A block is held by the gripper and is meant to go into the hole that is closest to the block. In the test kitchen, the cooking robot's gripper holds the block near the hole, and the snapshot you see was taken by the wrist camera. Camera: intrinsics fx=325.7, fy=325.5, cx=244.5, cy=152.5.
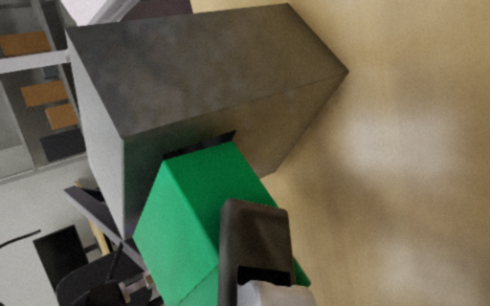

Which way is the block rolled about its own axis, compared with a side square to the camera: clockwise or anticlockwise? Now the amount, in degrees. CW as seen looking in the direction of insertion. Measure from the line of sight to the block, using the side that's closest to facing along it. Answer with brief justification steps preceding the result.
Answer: Across its leading end, its midline runs from x=144, y=205 to x=207, y=182
Square to the camera, that would run from x=145, y=212 to x=209, y=175
So it's rolled about 28° clockwise
So: 28° clockwise
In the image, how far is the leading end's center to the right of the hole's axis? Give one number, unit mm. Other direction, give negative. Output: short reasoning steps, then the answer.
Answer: Leading end at x=178, y=193, hole at x=189, y=179
Gap along the axis ≈ 6.8 mm
Pushed straight in, it lands at x=171, y=180
Its miss has a component of 16.4 px to the left
Scale that way ≈ 2.26 px/mm
Offset = 16.4 / 2.26 = 7.3 mm
So: -7.3
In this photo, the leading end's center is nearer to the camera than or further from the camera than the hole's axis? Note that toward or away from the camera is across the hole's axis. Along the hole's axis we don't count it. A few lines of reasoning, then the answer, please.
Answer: Leading end at x=178, y=193, hole at x=189, y=179
Gap along the axis ≈ 6.8 mm
Pushed straight in, it lands at x=171, y=180
Its miss has a component of 8.6 px nearer to the camera
Scale that way ≈ 0.81 px/mm
Offset = 8.6 / 0.81 = 10.6 mm
So: Nearer
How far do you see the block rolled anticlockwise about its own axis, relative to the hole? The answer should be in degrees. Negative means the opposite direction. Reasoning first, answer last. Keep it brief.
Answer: Across its leading end, its midline runs from x=144, y=205 to x=207, y=182
Matched to the hole, that would run from x=143, y=208 to x=209, y=179
So it's rolled about 9° clockwise
So: -9
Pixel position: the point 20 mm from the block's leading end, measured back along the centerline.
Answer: x=201, y=232
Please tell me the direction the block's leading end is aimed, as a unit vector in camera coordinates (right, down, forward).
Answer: [-0.54, -0.77, 0.34]
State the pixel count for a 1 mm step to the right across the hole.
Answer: 2.2
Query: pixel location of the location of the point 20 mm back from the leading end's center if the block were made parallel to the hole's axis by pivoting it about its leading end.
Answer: x=200, y=233
